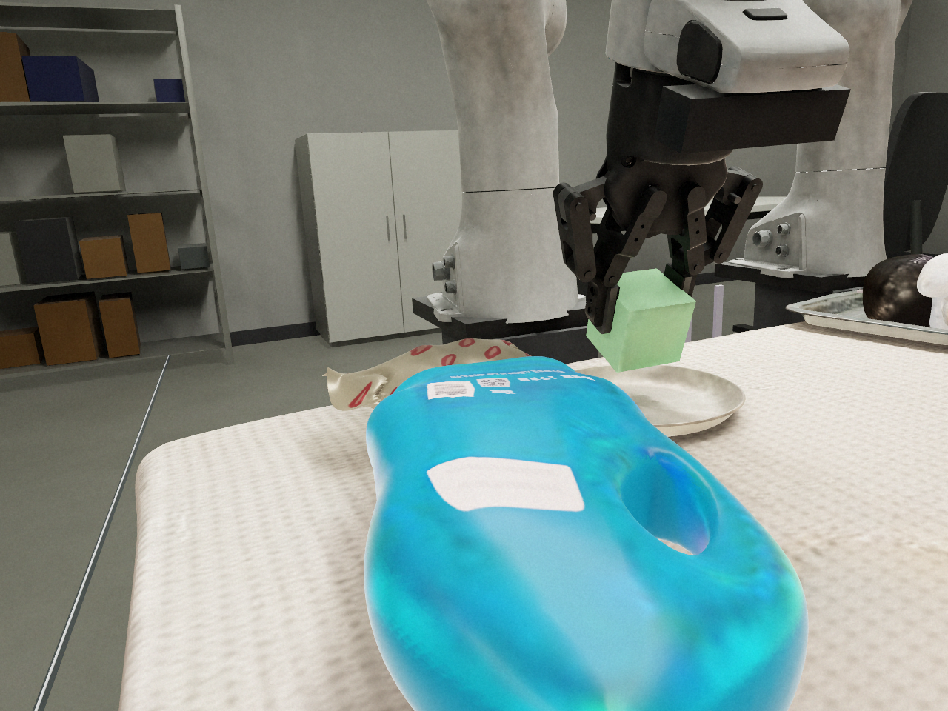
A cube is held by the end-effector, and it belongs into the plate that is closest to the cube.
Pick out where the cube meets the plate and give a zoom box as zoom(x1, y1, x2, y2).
zoom(500, 150, 870, 520)
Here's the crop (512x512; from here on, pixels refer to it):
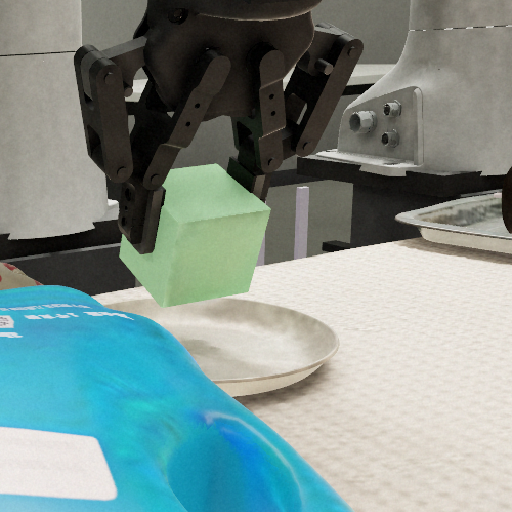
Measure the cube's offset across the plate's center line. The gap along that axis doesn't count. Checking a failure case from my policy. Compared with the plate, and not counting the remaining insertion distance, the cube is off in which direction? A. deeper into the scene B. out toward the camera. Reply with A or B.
A
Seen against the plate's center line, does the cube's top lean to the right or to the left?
Right
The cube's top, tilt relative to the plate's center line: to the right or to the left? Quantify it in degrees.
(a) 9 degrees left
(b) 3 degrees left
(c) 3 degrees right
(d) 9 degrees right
d
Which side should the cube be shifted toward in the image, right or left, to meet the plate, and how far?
Right, 5.1 mm
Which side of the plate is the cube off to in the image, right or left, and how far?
Left, 5.1 mm
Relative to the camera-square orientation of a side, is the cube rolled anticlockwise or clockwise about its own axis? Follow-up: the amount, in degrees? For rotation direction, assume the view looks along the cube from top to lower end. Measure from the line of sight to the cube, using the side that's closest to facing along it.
Anticlockwise, 34 degrees
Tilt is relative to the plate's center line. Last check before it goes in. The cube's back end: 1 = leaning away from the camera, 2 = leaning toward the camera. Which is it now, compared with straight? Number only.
2
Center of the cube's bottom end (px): (182,274)
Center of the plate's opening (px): (191,331)
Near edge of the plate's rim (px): (192,378)
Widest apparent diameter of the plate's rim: 277 px
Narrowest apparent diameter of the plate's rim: 82 px
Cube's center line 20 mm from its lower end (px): (188,241)
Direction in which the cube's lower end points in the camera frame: [-0.03, 0.83, 0.56]
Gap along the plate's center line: 25.3 mm
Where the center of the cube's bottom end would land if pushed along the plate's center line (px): (181,321)
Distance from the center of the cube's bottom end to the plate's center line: 18.9 mm
